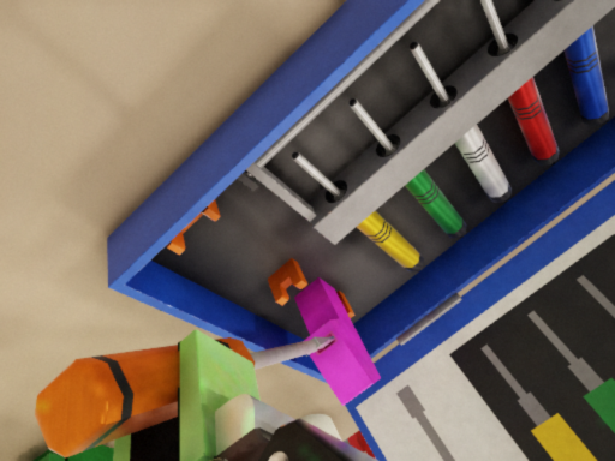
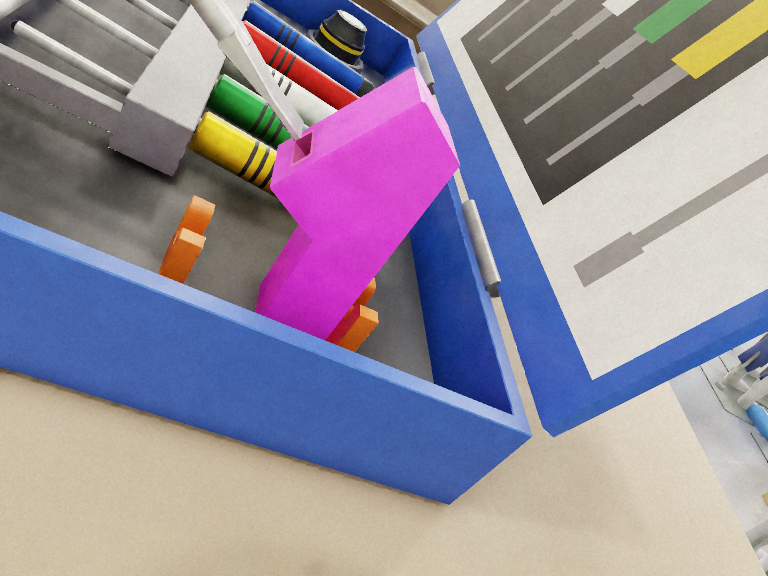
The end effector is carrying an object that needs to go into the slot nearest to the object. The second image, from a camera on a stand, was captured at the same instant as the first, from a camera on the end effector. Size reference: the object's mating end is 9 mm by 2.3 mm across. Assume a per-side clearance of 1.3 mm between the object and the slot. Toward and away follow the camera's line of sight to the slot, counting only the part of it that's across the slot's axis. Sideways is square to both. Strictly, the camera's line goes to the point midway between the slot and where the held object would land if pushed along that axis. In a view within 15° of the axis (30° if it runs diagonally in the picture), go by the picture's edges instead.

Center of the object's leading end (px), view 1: (327, 342)
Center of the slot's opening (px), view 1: (324, 343)
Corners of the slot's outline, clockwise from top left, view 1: (314, 346), (330, 333), (335, 341), (319, 353)
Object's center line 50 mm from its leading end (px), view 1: (290, 351)
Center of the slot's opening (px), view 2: (302, 147)
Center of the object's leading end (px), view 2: (299, 132)
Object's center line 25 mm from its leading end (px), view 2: (231, 36)
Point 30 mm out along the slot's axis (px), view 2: (218, 31)
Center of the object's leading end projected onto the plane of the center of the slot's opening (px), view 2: (305, 140)
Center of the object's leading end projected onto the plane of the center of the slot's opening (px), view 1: (329, 341)
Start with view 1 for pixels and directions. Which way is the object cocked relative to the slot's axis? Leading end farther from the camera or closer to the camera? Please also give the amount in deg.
Farther, 1 deg
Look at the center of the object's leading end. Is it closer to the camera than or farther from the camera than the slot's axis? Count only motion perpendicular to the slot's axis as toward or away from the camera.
Closer
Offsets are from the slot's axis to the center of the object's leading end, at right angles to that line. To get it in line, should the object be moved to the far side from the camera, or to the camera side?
To the far side from the camera, 3 mm.
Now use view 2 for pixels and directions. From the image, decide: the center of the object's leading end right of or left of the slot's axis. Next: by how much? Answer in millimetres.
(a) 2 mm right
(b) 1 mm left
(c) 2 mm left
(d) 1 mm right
a
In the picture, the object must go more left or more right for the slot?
More left
